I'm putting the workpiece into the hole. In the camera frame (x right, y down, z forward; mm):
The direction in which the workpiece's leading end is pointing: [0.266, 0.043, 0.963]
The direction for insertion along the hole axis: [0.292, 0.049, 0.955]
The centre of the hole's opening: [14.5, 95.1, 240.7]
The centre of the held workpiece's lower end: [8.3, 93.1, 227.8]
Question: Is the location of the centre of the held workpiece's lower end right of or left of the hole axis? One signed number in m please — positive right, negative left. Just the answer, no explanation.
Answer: -0.0022
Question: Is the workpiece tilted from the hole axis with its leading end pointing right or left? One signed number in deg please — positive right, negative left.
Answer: -2
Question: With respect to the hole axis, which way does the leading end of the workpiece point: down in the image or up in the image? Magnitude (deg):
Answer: 0 deg
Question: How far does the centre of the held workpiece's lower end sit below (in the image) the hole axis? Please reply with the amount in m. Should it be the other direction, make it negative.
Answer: -0.0013
